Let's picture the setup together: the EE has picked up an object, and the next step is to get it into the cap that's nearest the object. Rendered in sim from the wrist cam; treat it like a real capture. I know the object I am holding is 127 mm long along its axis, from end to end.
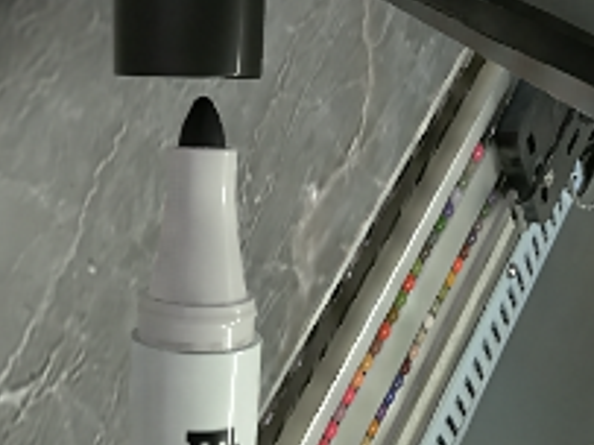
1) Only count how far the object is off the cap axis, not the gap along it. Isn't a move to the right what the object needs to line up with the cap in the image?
No

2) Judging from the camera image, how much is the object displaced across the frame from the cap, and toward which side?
1.6 mm toward the right

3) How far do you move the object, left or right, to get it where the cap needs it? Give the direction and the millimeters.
1.6 mm left

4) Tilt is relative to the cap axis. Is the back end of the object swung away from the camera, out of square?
No
